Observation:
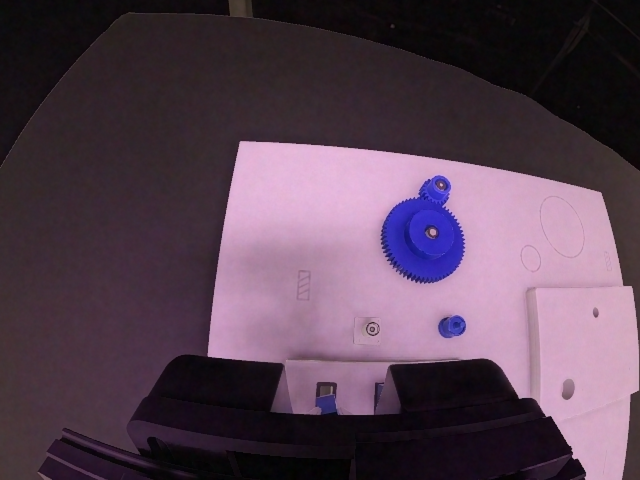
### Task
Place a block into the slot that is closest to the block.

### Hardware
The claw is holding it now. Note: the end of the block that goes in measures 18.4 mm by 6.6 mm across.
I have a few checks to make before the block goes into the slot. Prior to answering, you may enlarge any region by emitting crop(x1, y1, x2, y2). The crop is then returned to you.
crop(290, 340, 390, 440)
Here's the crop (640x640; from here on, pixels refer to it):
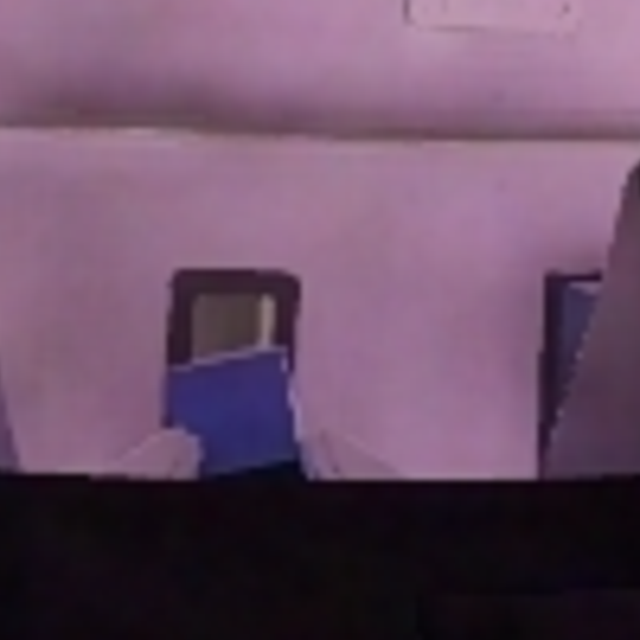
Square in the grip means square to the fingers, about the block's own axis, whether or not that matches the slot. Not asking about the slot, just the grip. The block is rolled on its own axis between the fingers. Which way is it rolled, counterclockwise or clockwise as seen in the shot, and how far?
Counterclockwise, 13°
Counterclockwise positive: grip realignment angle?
-13°
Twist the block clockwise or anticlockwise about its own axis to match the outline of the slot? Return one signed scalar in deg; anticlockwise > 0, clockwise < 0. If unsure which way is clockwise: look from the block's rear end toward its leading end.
-14
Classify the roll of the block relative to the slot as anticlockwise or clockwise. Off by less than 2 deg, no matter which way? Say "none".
Anticlockwise
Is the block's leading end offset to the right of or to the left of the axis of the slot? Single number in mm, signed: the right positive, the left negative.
0
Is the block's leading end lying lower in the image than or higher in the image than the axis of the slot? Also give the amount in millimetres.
3 mm lower
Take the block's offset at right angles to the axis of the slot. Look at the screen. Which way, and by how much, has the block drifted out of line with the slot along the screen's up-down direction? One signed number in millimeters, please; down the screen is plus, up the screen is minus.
+3 mm
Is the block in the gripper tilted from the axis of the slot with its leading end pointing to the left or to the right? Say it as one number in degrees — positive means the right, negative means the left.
5
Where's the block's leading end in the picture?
[250, 453]
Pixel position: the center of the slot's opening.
[229, 395]
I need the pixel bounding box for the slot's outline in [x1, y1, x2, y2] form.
[184, 293, 274, 495]
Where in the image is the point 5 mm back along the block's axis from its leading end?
[250, 467]
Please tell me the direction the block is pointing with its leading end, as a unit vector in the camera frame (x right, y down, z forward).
[0.02, 0.30, 0.95]
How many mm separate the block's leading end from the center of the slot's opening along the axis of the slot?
Unclear when looking along the axis: roughly 0 to 21 mm. A look from the side would settle it.
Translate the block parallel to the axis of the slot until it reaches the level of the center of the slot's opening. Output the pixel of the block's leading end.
[231, 422]
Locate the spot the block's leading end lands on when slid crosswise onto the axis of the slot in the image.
[248, 424]
